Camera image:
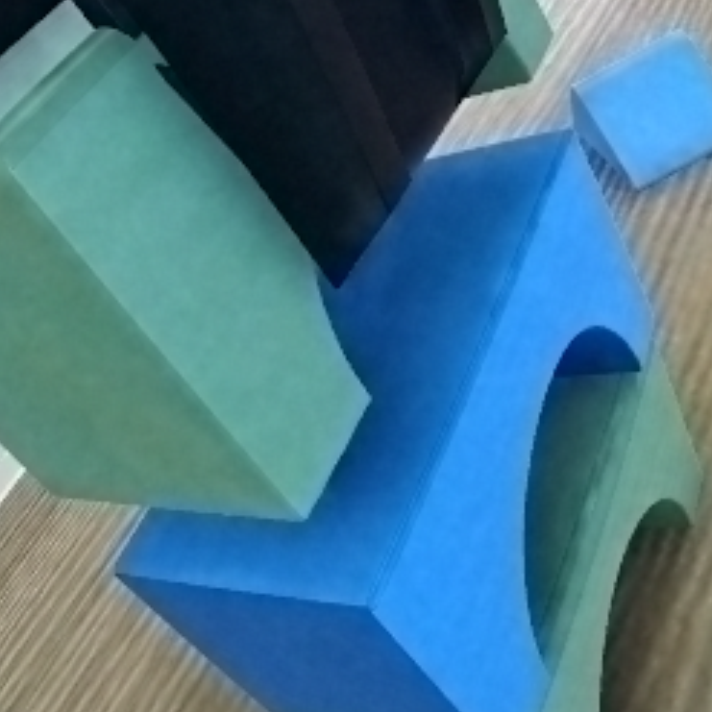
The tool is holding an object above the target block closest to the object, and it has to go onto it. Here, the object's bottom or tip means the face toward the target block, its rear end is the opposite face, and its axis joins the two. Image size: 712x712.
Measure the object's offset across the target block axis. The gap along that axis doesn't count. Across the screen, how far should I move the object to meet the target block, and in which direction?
2 mm to the left
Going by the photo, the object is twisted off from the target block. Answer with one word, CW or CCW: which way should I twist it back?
CCW
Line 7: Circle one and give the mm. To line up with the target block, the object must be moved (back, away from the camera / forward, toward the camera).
Forward, toward the camera, 1 mm
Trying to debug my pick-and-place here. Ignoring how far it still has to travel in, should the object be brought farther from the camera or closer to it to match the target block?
Closer
